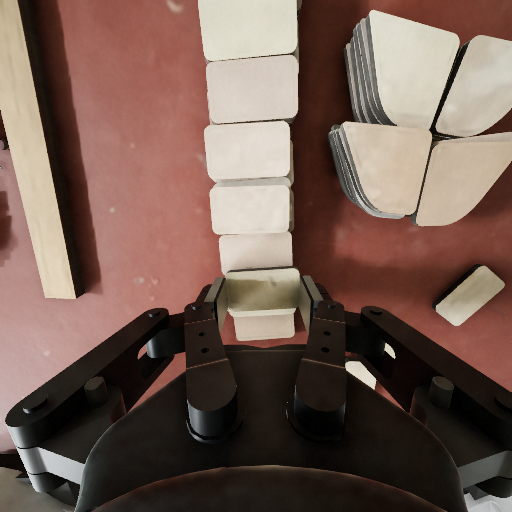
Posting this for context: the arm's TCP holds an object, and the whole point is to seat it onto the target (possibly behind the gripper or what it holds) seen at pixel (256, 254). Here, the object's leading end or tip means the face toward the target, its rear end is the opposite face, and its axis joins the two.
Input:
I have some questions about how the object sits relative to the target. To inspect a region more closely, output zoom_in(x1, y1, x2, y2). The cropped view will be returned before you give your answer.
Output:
zoom_in(170, 180, 330, 340)
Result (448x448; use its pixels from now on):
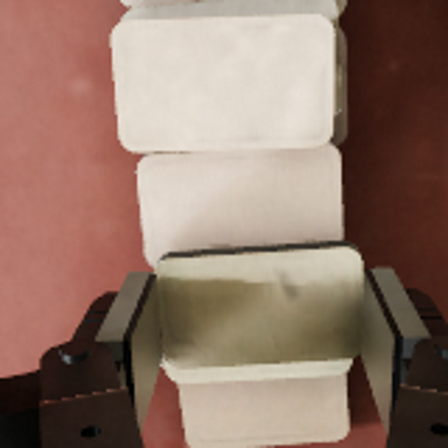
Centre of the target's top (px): (241,207)
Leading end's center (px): (260,301)
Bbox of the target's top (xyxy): [133, 139, 345, 271]
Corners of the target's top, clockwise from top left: (133,154), (341,139), (345,258), (148,271)
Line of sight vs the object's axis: 26°
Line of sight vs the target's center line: 16°
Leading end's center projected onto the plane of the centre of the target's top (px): (260,292)
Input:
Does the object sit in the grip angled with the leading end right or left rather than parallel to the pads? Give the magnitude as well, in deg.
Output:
Unclear from this view: somewhere between 27° left and 6° right. I'd look again from closer, or from another side.
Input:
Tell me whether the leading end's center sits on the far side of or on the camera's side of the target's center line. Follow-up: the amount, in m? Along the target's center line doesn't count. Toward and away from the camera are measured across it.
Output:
0.022 m to the far side
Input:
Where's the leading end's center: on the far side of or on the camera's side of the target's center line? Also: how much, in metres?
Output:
0.022 m to the far side
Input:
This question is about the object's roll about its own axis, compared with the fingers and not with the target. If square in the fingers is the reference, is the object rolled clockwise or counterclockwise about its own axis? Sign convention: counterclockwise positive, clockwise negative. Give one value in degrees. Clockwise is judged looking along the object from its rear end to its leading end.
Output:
3
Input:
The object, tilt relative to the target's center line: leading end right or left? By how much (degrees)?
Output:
0°
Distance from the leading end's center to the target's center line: 0.022 m
